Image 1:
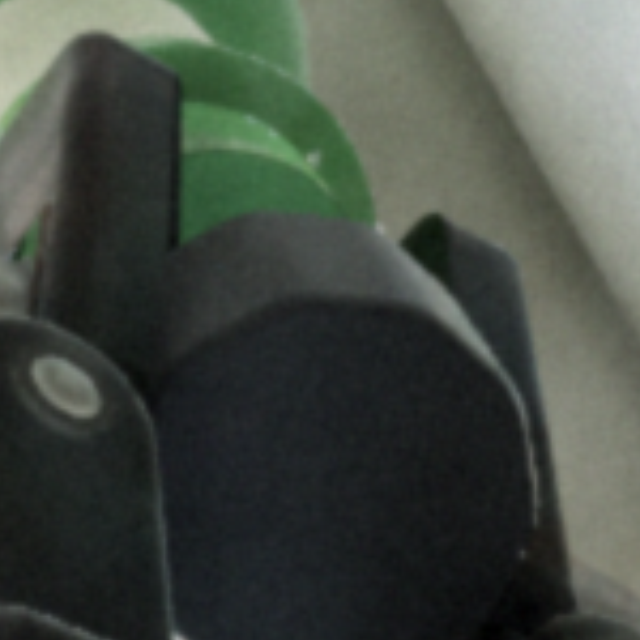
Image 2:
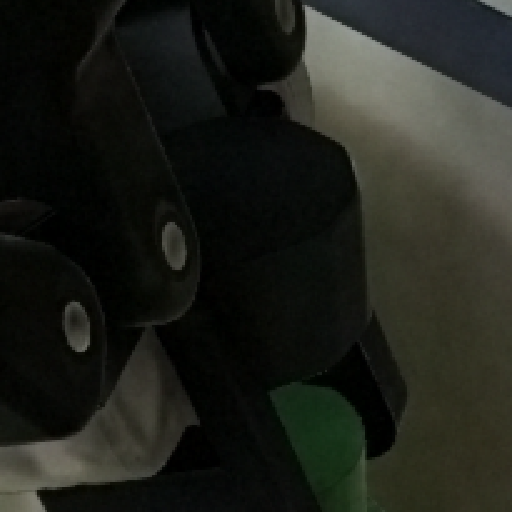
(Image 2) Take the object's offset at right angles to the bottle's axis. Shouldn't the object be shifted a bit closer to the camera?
No
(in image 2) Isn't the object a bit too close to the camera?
Yes
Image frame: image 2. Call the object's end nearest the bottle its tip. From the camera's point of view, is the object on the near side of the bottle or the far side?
The near side.
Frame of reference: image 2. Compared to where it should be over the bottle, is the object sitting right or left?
left
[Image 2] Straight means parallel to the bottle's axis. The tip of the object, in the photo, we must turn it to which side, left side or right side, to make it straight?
left
